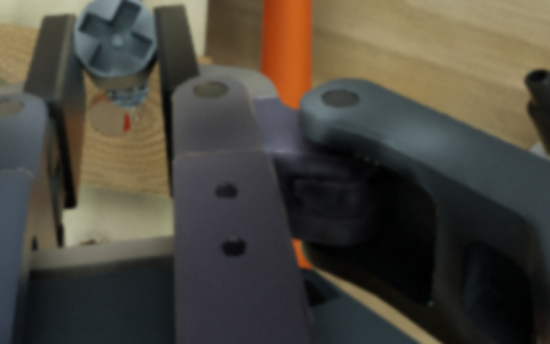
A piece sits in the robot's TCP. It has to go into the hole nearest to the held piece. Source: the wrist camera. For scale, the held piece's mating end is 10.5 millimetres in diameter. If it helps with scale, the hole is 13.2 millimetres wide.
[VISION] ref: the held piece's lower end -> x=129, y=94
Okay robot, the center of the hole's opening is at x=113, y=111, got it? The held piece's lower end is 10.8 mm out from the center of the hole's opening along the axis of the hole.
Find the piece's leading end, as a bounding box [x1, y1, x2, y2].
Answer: [113, 78, 144, 109]

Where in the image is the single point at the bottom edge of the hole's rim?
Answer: x=112, y=135

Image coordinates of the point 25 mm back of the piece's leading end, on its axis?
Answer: x=123, y=70

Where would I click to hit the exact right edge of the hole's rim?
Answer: x=137, y=111

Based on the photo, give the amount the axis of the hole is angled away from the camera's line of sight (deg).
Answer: 11

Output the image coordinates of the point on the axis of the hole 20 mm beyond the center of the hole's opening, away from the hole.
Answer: x=115, y=95

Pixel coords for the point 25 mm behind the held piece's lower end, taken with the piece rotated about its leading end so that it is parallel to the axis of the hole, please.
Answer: x=134, y=70

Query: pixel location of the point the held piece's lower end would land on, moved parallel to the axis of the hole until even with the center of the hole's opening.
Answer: x=127, y=102

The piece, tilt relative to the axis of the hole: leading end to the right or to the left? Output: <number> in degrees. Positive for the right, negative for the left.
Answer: 6

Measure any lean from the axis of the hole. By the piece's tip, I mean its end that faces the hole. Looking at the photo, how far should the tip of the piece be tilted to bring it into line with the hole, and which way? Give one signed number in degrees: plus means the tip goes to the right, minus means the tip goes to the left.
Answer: -6°

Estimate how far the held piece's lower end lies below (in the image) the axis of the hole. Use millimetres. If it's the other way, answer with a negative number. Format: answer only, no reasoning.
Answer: -2.6
